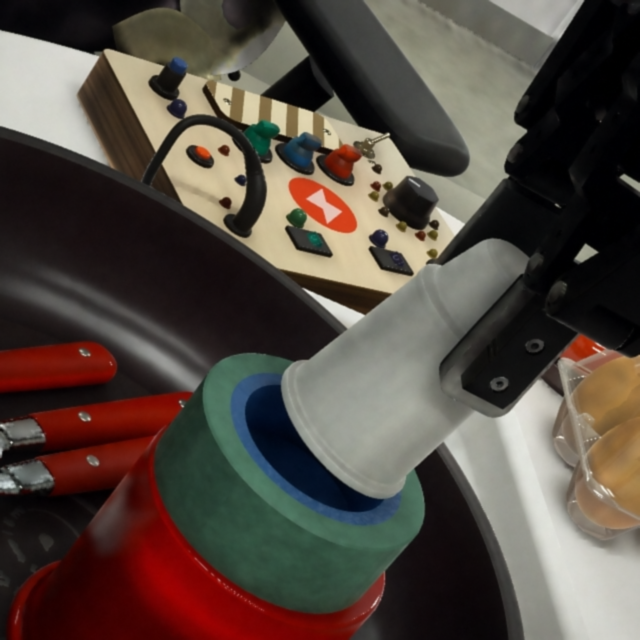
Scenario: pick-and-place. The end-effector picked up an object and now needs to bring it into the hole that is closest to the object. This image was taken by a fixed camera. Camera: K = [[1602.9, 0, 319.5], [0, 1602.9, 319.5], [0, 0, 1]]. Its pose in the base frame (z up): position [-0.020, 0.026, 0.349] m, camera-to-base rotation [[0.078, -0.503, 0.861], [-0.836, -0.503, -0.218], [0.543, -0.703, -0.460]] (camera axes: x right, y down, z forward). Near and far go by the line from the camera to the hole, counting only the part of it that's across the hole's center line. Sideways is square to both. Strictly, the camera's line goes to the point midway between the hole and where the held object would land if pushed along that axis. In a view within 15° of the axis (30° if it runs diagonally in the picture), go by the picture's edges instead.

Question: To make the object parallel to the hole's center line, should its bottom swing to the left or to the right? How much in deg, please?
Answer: Right, 9.4 deg
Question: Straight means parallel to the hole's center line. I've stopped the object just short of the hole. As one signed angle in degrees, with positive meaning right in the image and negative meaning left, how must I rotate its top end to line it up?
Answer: -9.4°
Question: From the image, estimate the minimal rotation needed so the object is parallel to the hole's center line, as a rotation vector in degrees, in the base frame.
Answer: [-10, -2, 0]
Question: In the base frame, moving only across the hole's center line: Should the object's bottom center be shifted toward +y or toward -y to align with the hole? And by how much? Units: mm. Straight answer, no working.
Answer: +y, 3 mm
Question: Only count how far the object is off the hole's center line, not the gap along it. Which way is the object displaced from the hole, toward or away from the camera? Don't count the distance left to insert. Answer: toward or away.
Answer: away
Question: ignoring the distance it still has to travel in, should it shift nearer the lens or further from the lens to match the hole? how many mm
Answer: nearer the lens, 2 mm
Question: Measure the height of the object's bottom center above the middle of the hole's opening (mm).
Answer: 8 mm
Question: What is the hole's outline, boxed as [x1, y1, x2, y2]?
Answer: [244, 385, 387, 512]
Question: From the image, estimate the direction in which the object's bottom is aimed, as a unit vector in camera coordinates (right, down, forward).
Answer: [-0.69, 0.61, 0.39]
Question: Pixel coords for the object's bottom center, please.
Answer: (341, 431)
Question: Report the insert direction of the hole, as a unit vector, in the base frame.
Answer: [0.00, 0.00, -1.00]
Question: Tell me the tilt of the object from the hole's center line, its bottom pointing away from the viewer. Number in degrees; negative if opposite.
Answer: -4.6
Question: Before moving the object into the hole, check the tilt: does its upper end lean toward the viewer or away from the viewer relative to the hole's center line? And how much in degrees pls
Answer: Away, 4.6 deg
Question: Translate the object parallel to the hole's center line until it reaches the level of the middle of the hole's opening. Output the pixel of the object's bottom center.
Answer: (325, 449)
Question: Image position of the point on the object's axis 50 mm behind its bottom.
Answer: (469, 321)
